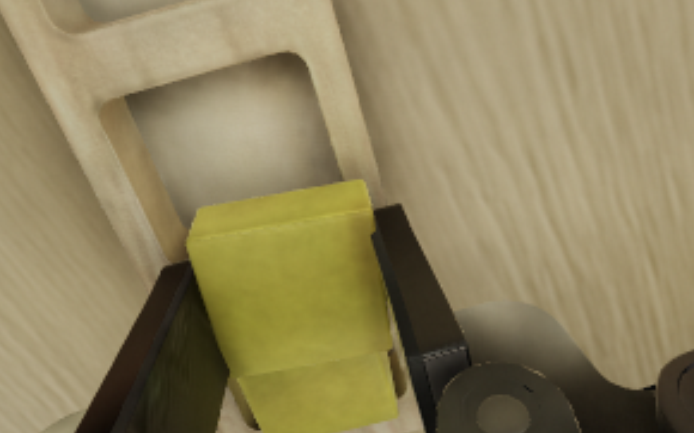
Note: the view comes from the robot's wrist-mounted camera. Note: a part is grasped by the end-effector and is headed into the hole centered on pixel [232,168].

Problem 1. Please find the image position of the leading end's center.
(296, 259)

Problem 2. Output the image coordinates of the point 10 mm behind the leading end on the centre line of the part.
(295, 297)

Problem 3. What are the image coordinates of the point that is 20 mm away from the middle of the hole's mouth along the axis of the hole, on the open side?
(210, 232)

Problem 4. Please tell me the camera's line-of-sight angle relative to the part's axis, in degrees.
39 deg

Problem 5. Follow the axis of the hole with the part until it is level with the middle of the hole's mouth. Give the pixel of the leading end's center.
(296, 245)

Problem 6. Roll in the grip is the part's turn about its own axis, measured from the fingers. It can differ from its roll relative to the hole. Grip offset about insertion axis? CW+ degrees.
+6°

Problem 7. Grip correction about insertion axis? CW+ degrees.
-6°

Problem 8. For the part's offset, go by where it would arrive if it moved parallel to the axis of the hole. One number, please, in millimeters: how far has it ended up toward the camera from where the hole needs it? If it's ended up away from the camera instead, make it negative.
-16 mm

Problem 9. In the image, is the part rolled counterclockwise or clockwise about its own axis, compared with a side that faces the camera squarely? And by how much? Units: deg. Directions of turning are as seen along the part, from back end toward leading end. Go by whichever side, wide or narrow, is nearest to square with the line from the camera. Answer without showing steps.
Counterclockwise, 11 deg

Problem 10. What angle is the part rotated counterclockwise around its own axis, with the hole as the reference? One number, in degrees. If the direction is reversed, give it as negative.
-6

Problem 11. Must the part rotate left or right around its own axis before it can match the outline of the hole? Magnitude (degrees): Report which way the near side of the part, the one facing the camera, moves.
Left, 6 deg
